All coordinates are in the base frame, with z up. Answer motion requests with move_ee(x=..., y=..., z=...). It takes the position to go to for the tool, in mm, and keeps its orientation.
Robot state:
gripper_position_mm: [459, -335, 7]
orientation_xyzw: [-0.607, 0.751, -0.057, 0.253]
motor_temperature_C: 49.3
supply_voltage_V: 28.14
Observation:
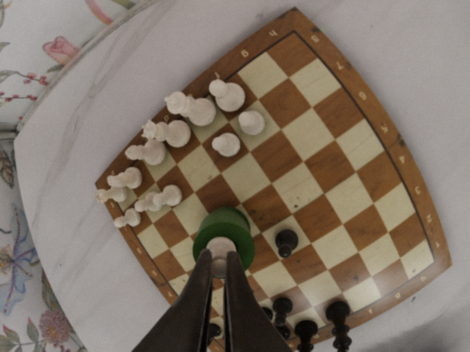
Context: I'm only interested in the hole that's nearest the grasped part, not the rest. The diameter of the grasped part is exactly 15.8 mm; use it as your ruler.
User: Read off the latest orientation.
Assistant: [-0.607, 0.751, -0.057, 0.253]

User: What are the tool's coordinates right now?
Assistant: [459, -335, 7]
